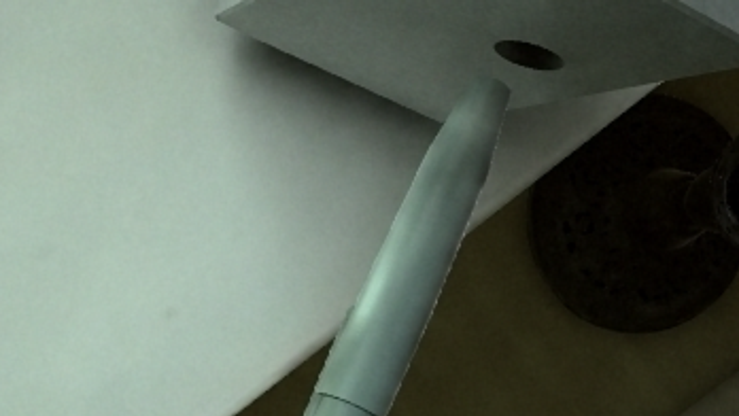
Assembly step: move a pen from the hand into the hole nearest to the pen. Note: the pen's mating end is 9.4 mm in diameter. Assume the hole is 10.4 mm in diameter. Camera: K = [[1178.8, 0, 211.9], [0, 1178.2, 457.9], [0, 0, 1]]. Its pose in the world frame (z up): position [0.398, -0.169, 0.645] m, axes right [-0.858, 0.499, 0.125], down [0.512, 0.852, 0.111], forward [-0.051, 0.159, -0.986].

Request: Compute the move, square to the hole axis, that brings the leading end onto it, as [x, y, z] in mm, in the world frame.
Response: [-2.8, 3.2, -1.7]

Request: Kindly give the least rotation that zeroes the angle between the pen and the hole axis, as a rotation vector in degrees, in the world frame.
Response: [-5, 5, 7]

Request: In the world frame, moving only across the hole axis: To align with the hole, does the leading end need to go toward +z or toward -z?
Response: -z

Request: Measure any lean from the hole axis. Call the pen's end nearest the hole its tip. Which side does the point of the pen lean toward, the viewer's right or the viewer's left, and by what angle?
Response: The viewer's right, 5°

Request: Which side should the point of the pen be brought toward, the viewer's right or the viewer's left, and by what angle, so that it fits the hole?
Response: The viewer's left, 5°

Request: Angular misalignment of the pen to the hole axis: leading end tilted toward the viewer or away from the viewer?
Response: away

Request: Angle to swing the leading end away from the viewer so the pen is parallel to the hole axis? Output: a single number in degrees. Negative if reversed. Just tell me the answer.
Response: -9

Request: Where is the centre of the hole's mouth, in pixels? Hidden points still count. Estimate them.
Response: [528, 55]

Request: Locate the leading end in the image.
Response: [490, 87]

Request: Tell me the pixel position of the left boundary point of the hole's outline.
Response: [493, 45]

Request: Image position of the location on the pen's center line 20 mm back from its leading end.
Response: [435, 212]

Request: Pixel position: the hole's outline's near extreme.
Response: [533, 43]

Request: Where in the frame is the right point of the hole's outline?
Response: [563, 65]

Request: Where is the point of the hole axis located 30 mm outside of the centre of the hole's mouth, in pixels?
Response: [460, 254]

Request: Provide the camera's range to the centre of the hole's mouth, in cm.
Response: 18.5 cm

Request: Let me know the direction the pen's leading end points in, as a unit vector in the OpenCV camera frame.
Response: [0.41, -0.91, 0.08]

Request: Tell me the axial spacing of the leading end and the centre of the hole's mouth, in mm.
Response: 6.6

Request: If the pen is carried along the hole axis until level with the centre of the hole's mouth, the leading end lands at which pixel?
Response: [506, 42]
